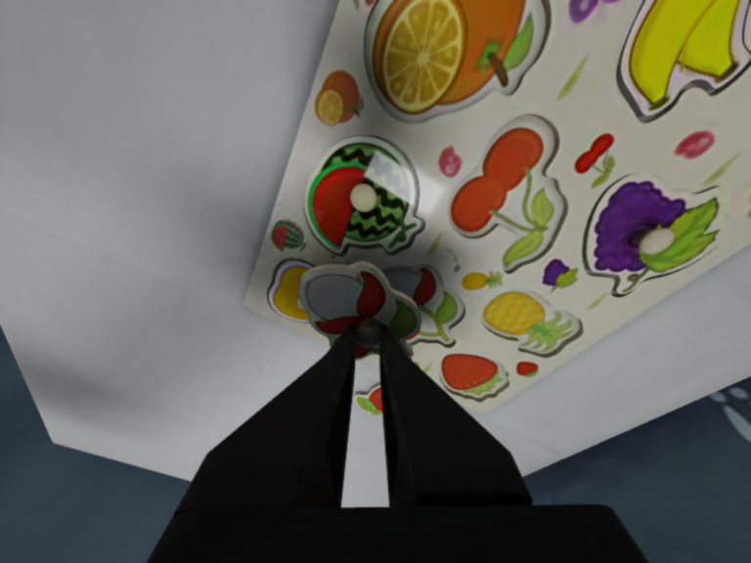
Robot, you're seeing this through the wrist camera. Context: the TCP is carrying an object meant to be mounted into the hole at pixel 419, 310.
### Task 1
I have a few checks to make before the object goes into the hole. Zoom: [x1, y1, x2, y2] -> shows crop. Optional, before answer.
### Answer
[210, 150, 510, 450]
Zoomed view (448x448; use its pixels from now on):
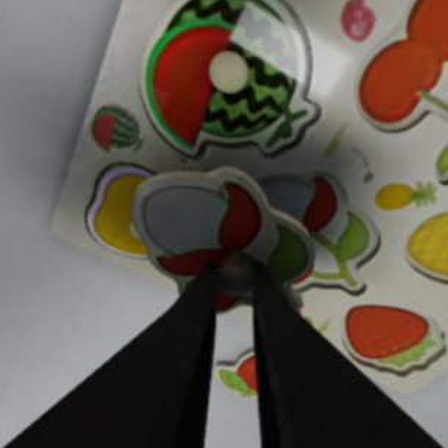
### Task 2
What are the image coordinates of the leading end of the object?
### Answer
[231, 249]
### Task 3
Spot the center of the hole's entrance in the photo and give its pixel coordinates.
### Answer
[311, 240]
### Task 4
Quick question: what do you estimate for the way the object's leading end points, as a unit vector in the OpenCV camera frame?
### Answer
[-0.01, -0.57, 0.82]
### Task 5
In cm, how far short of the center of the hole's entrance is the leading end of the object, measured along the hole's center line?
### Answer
3.00 cm
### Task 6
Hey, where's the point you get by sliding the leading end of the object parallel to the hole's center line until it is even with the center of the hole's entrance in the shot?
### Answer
[239, 206]
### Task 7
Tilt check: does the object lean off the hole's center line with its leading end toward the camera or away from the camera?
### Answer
Toward
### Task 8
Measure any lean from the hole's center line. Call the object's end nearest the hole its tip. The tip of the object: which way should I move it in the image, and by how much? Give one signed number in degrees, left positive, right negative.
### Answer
-4°
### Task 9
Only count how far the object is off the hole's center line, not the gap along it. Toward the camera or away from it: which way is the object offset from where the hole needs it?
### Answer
Toward
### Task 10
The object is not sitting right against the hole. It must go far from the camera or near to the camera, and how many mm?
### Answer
Far from the camera, by 18.7 mm.
